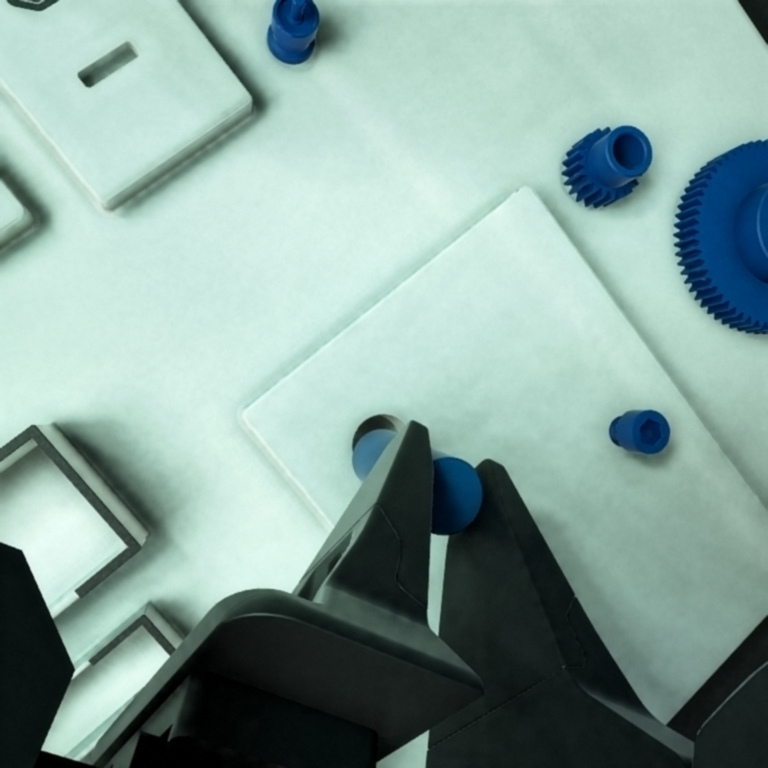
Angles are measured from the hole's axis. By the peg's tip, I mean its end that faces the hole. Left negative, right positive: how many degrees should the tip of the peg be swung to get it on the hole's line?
3°
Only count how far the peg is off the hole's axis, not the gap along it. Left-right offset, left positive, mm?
1.8 mm
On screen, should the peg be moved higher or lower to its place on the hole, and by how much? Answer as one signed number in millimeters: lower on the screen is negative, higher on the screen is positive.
+3.2 mm
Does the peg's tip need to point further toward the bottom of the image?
Yes
